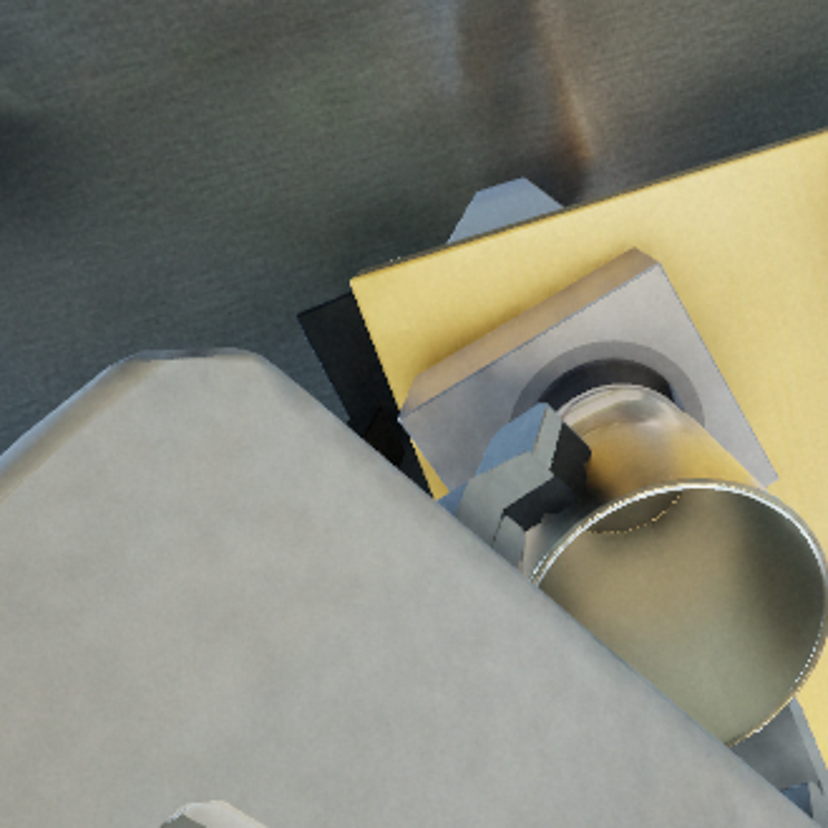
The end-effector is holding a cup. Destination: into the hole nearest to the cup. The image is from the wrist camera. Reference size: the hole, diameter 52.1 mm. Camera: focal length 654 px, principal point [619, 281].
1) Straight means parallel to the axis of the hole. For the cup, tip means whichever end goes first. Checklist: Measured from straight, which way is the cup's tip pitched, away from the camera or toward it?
The tip is pitched 3° toward the camera.

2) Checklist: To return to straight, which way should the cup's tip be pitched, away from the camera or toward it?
The tip should be pitched 3° away from the camera.

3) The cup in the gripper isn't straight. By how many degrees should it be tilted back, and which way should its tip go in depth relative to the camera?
3°, tip away from the camera
